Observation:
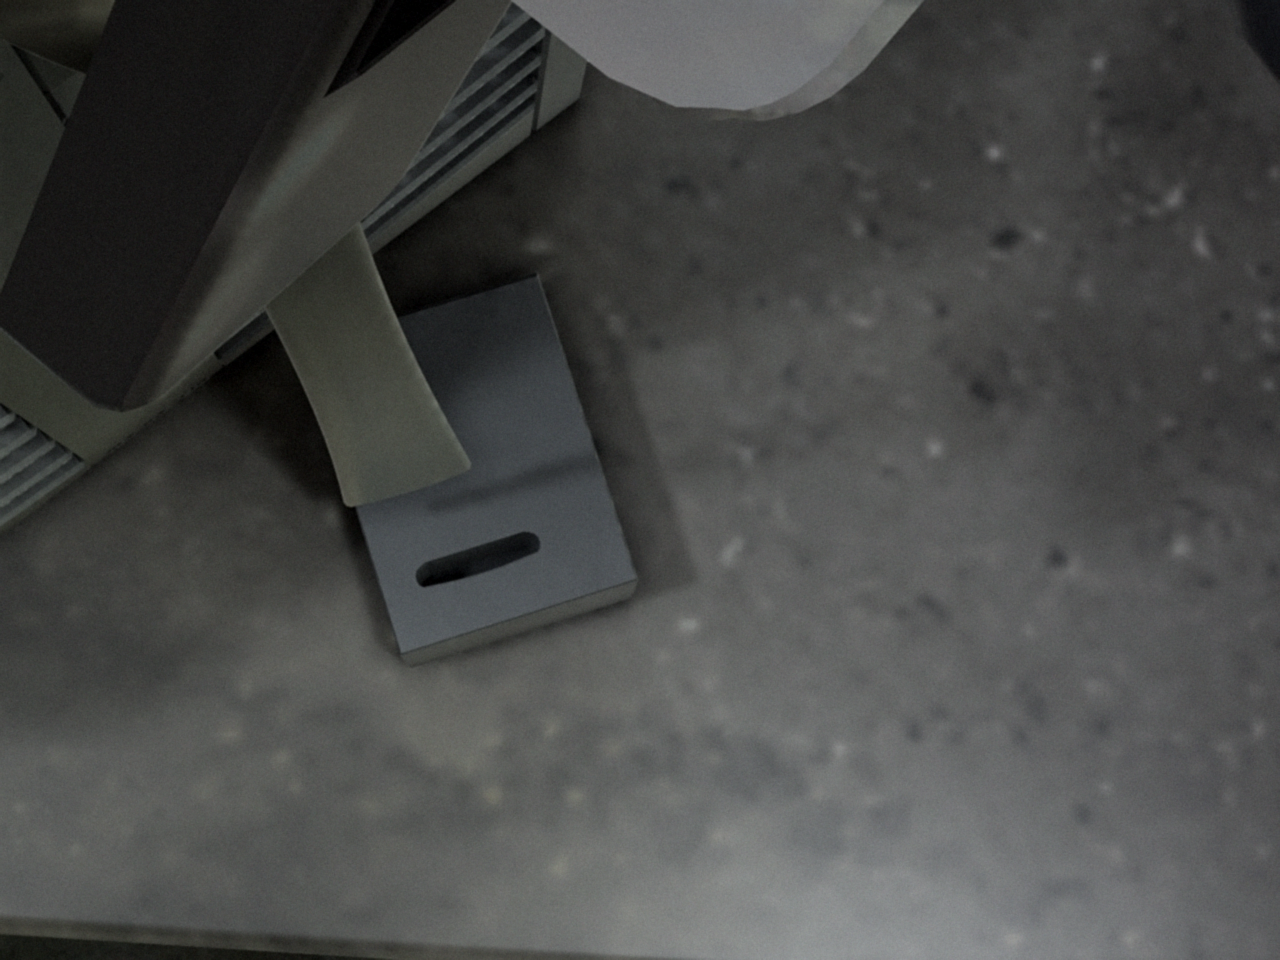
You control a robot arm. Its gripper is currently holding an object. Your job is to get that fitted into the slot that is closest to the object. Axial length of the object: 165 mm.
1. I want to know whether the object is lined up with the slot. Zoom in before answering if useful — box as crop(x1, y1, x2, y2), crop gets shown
crop(140, 270, 570, 700)
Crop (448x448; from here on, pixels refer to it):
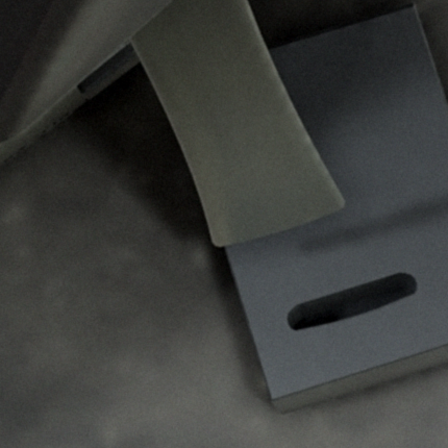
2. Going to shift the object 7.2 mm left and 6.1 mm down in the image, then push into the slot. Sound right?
Not yet. That move goes the wrong way. Shift the object 7.2 mm right and 6.1 mm down in the image. Then slide it straight in.
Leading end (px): [279, 222]
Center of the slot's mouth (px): [352, 302]
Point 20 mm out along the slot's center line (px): [345, 274]
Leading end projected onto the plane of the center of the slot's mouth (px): [289, 247]
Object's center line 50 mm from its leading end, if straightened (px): [235, 109]
